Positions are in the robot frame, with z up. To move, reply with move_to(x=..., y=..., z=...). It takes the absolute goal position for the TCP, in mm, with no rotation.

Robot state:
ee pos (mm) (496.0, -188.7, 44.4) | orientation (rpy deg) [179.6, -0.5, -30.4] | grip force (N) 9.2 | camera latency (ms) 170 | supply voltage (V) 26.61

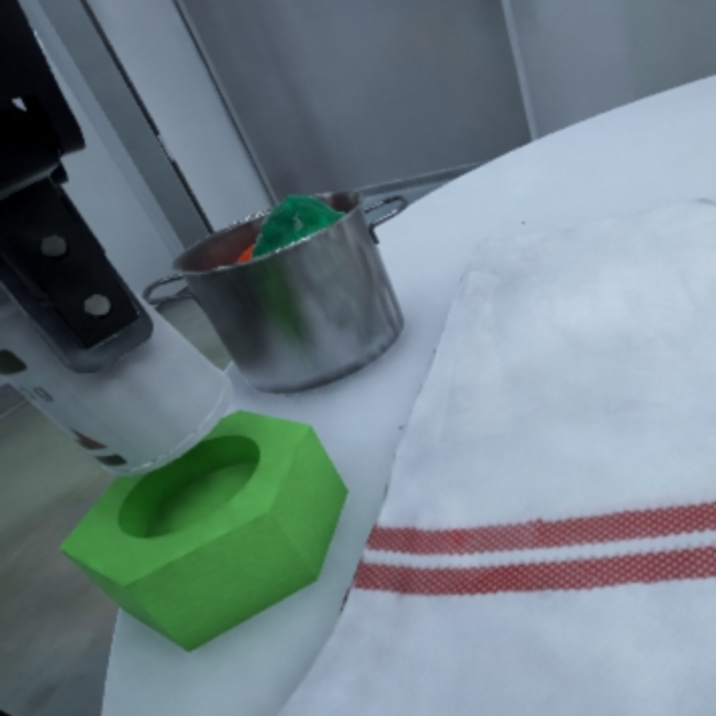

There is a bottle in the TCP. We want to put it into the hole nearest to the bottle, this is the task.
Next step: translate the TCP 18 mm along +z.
move_to(x=496.0, y=-188.7, z=62.4)
